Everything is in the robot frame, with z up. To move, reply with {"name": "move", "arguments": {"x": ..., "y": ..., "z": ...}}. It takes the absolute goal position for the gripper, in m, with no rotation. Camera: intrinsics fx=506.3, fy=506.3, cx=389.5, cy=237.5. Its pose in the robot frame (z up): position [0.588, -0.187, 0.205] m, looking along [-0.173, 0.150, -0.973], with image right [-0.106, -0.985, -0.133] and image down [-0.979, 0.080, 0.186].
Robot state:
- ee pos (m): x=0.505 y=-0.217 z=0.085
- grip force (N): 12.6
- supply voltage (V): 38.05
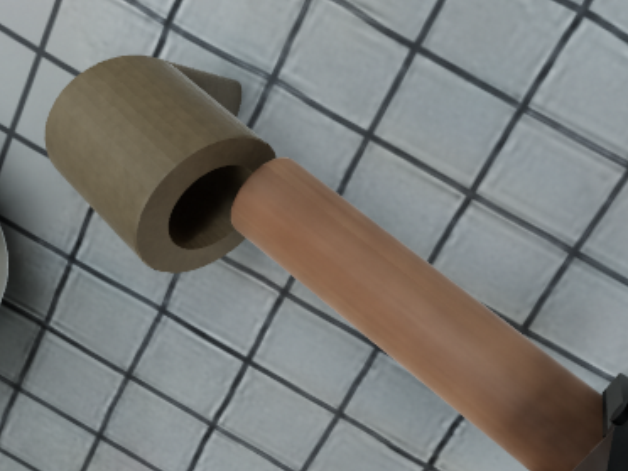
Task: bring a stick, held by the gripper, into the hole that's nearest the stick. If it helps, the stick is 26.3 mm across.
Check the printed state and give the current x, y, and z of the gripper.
x=0.505 y=-0.217 z=0.085

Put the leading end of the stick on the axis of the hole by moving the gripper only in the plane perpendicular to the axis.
{"name": "move", "arguments": {"x": 0.499, "y": -0.208, "z": 0.093}}

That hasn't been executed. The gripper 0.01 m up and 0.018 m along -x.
{"name": "move", "arguments": {"x": 0.487, "y": -0.217, "z": 0.095}}
